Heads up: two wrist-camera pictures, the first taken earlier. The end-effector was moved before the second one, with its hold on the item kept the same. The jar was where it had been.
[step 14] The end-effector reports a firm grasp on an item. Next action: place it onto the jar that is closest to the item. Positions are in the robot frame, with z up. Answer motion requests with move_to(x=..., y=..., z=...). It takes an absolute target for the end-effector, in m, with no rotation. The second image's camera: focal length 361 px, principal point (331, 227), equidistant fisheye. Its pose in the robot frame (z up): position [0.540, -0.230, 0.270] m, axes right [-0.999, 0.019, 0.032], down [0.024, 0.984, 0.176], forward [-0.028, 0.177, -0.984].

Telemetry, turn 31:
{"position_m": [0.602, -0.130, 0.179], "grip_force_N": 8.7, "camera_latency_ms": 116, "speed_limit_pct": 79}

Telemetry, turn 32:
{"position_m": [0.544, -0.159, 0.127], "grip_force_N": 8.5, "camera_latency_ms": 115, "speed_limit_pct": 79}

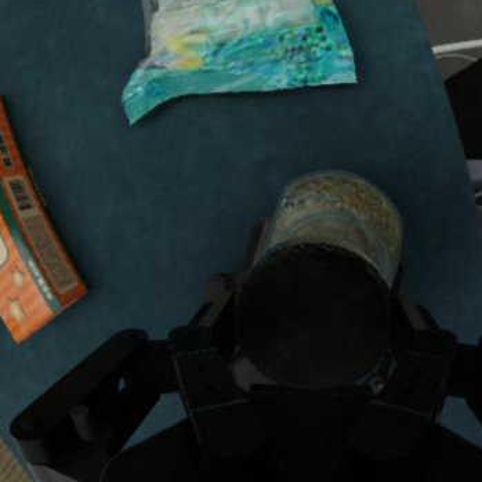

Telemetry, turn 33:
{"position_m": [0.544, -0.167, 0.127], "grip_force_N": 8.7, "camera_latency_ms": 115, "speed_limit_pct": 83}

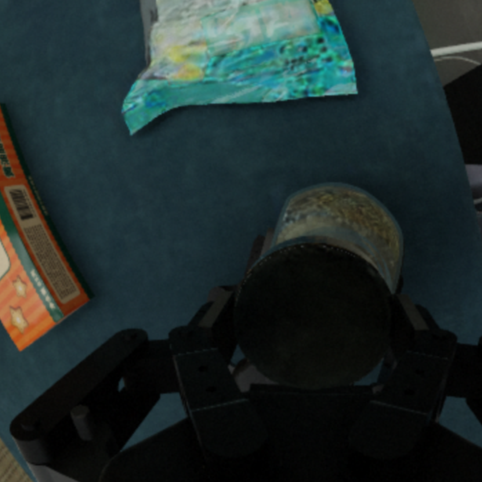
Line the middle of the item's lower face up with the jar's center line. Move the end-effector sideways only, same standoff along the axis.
move_to(x=0.536, y=-0.166, z=0.127)
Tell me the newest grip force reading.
8.7 N
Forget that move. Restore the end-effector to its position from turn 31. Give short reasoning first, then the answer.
Now at [0.544, -0.167, 0.127]
Move by [0.058, 0.037, 0.052]
x: 0.544 + 0.058 = 0.602
y: -0.167 + 0.037 = -0.130
z: 0.127 + 0.052 = 0.179
Final answer: move_to(x=0.602, y=-0.130, z=0.179)
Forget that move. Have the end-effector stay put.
move_to(x=0.544, y=-0.167, z=0.127)
